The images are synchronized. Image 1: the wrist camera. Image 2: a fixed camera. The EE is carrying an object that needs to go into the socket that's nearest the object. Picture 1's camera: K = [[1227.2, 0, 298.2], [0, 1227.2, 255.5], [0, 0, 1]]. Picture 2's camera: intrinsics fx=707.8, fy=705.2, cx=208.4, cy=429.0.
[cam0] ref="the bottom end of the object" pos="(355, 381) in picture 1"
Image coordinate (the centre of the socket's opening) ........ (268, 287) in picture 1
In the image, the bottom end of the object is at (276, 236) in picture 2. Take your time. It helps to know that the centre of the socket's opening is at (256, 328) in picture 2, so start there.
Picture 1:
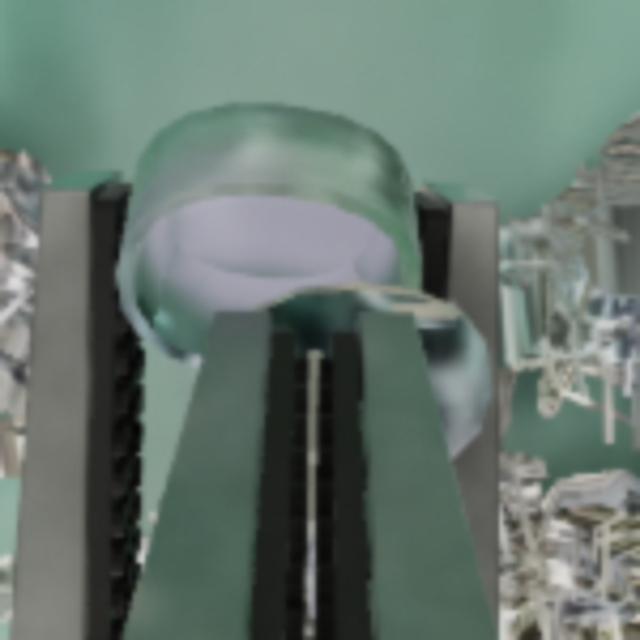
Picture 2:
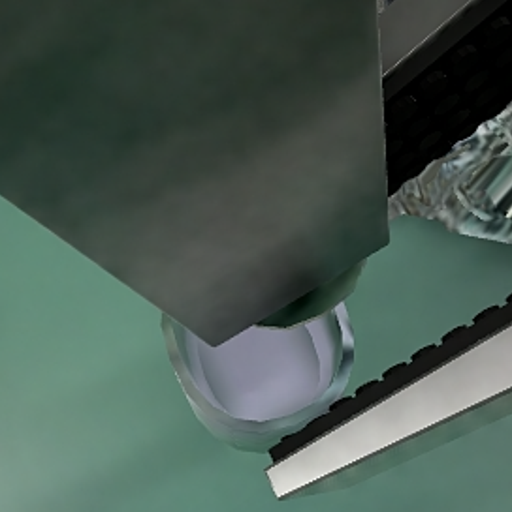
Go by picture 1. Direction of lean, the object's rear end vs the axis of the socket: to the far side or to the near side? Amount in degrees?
13° to the near side
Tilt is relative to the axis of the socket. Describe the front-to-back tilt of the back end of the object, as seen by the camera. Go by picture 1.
Leaning toward the camera
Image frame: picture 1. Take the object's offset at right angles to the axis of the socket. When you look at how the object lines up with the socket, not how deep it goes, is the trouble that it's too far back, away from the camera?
Yes
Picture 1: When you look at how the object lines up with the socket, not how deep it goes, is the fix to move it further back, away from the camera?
No
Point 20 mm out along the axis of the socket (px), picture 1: (263, 462)
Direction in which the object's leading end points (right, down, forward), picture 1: [0.02, -0.45, 0.89]
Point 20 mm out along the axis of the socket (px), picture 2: (250, 249)
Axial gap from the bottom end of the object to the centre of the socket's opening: 5.0 mm
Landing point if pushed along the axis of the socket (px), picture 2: (276, 256)
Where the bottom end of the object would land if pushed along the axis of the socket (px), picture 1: (353, 342)
